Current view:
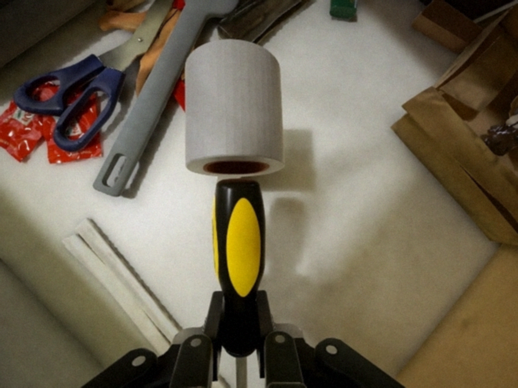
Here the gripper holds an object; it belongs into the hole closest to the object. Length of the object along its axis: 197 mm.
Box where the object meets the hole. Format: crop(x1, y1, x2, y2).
crop(120, 78, 430, 388)
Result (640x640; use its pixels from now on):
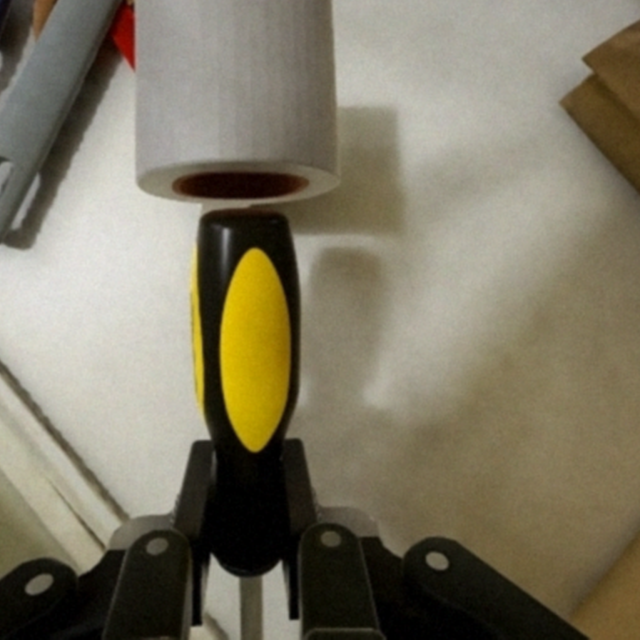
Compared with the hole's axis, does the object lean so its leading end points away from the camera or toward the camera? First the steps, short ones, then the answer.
If it were straight, the object would be seen about 80° from end-on
It's seen about 96° from end-on
Its rear end leans 96 - 80 = 16° away from the camera, so its leading end points toward the camera
Final answer: Toward
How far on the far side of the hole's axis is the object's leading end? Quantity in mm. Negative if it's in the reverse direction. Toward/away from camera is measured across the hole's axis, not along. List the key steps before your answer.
Leading end at (243, 208), hole at (240, 187)
Gap along the axis ≈ 7.0 mm
Pushed straight in, it lands at (243, 180)
Its miss has a component of 7.0 px toward the camera
Scale that way ≈ 0.86 px/mm
Offset = 7.0 / 0.86 = 8.1 mm
Final answer: -8.1
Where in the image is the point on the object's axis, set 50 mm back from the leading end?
(247, 397)
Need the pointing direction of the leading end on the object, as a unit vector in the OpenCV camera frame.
[0.00, -0.99, -0.17]
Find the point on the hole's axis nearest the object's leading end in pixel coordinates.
(241, 213)
